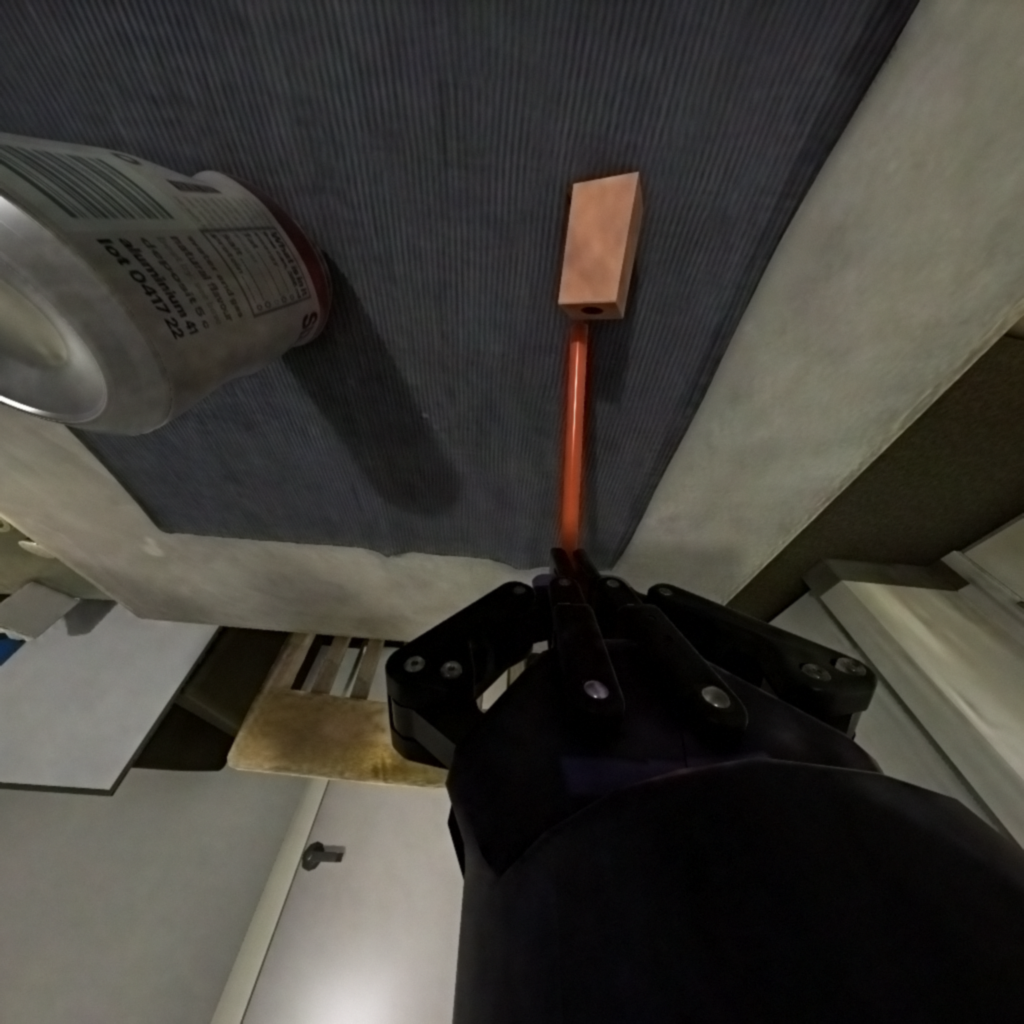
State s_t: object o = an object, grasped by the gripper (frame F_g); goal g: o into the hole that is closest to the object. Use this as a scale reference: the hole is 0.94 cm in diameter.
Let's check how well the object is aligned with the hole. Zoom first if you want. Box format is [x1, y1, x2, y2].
[530, 290, 640, 400]
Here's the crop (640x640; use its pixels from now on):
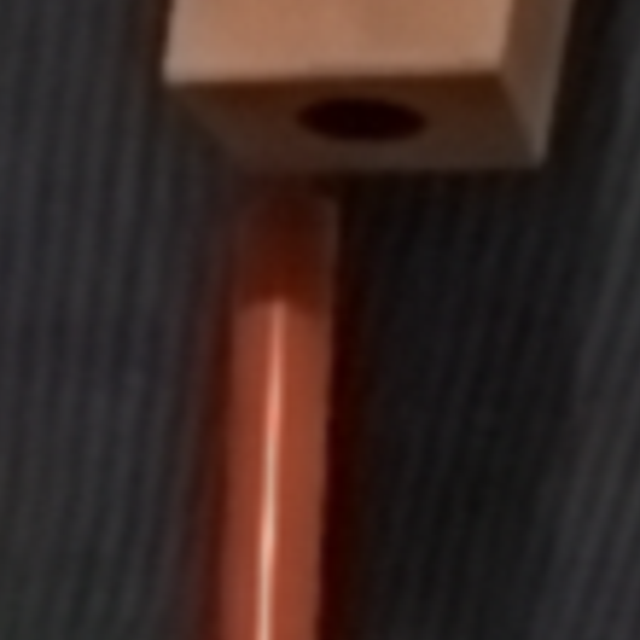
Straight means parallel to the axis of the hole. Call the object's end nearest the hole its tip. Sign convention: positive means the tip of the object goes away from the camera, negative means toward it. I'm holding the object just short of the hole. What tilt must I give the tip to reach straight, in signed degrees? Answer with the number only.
-10
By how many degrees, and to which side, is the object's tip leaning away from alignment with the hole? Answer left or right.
6 degrees, left
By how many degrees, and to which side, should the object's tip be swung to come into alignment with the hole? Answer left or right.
6 degrees, right
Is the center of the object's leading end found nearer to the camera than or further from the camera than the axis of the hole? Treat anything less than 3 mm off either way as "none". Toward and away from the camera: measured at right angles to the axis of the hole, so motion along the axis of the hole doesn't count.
Further
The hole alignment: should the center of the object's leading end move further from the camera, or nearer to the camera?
Nearer
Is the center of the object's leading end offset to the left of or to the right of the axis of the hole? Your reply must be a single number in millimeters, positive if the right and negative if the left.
-4.5
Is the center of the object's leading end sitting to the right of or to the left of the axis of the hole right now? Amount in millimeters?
Left, 4.5 mm
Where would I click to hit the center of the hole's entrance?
(361, 121)
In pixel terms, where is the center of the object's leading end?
(287, 216)
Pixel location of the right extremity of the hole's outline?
(428, 125)
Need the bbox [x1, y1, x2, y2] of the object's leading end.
[238, 193, 336, 237]
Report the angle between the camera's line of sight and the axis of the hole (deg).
74 degrees
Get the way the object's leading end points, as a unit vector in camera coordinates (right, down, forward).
[0.03, -0.99, -0.12]
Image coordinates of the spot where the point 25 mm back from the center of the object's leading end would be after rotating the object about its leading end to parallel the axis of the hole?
(238, 538)
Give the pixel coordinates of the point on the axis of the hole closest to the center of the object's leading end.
(358, 142)
